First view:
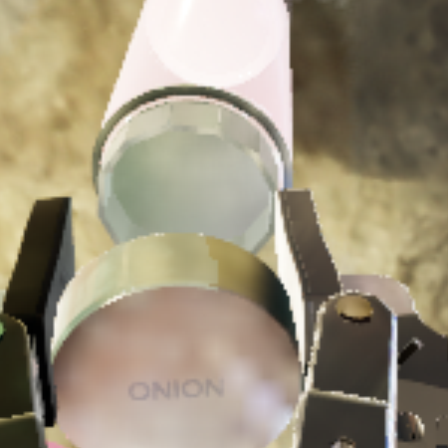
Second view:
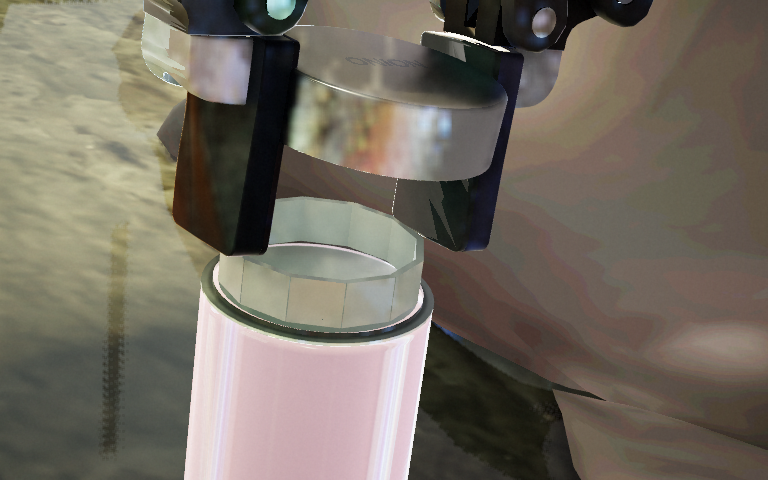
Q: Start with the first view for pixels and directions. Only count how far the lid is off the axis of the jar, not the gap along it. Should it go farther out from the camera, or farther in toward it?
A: Farther in toward the camera, 9.7 mm.
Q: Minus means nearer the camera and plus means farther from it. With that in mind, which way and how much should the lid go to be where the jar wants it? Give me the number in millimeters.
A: -9.7 mm
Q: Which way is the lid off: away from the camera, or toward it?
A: away
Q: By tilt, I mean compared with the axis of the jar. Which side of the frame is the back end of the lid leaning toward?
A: Right
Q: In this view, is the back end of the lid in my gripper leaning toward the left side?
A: No
